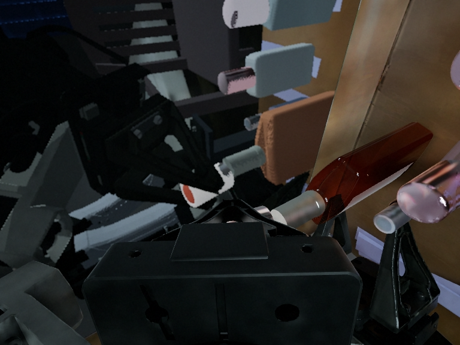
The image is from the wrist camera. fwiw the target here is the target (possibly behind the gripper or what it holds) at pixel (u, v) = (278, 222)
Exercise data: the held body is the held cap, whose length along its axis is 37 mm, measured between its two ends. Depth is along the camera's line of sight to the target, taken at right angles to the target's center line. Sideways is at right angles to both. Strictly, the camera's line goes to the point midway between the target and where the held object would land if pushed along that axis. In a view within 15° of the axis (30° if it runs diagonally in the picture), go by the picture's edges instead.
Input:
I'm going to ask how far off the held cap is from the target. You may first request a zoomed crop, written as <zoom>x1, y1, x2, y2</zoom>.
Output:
<zoom>230, 150, 330, 250</zoom>
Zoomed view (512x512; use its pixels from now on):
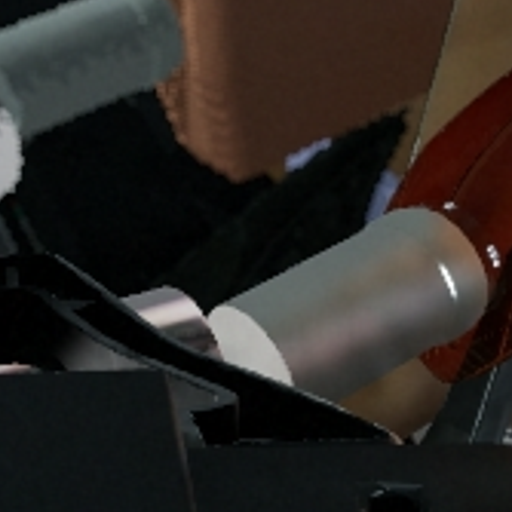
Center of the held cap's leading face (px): (190, 370)
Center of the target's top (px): (249, 370)

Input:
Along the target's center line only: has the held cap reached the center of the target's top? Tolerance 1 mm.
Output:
No
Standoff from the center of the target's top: 5.6 mm
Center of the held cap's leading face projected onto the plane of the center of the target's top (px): (224, 352)

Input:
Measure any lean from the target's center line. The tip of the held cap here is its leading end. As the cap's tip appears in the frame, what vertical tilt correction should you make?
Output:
Tip tilted up

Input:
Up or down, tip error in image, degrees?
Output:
Down 10°

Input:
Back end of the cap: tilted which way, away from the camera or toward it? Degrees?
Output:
Away from the camera, 2°

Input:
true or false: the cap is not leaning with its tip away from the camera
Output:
true

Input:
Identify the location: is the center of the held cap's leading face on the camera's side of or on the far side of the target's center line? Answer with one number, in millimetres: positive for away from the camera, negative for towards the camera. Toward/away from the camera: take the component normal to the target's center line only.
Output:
3.9

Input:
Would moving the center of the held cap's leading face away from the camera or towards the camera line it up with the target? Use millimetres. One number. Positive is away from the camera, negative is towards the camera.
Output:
-3.9
